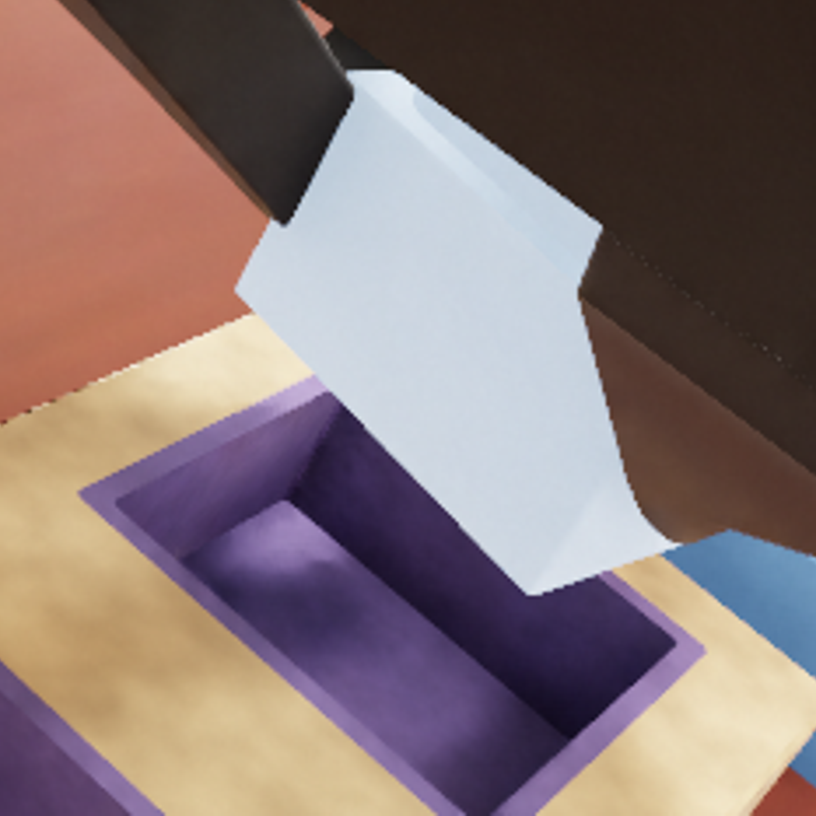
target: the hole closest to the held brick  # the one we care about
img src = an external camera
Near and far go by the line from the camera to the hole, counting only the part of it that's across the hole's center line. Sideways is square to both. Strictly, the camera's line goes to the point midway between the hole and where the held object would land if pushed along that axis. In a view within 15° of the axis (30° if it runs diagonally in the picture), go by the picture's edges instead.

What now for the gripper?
Turn the held brick 12° counterclockwise, as seen from its top. Then push it straight in.
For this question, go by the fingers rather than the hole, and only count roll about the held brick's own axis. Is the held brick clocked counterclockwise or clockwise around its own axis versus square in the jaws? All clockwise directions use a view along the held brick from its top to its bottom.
Clockwise
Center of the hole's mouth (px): (409, 575)
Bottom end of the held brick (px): (512, 403)
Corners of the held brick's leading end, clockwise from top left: (231, 290), (499, 249), (780, 512), (529, 598)
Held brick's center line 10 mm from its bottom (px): (576, 298)
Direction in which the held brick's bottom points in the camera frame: [-0.41, 0.78, 0.47]
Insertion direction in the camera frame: [-0.41, 0.78, 0.48]
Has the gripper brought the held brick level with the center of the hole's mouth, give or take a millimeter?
No
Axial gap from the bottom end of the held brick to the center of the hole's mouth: 1.8 cm
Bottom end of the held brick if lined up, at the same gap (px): (515, 404)
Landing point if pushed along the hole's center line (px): (406, 574)
